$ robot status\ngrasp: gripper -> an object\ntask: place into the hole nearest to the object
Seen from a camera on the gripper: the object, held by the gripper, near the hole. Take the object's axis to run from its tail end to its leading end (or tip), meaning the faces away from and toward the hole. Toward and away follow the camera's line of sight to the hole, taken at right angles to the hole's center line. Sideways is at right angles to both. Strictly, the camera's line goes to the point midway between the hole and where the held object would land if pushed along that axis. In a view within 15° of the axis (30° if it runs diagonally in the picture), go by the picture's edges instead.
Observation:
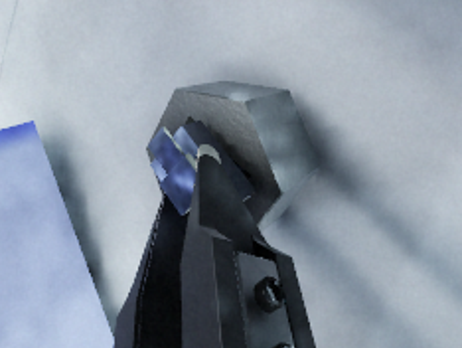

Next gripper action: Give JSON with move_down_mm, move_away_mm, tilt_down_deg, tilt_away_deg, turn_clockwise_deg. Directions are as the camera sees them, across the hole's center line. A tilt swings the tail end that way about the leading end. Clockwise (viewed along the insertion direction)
{"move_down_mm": -1.9, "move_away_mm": 2.2, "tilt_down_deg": -1, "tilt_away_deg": 1, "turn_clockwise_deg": -9}

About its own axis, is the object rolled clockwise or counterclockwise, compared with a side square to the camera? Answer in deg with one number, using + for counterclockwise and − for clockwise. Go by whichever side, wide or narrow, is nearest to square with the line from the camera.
15

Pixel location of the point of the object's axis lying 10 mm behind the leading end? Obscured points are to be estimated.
[188, 183]

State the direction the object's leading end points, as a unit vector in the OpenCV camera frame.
[0.57, -0.12, 0.81]

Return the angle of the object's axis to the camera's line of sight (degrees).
41 degrees

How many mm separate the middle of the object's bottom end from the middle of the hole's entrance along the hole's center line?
1.2 mm

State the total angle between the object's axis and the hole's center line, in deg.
2 degrees
